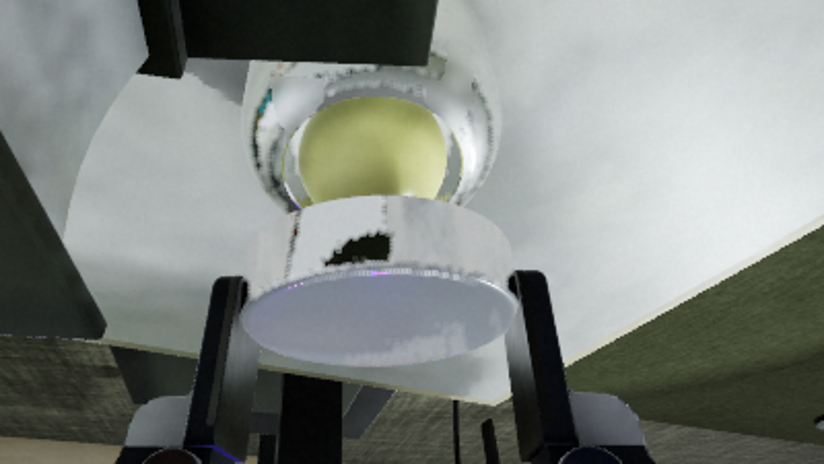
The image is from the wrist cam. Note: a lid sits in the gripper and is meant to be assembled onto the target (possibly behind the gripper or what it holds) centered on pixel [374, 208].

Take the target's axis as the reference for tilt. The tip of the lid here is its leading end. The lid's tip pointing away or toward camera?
toward
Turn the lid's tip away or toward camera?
away
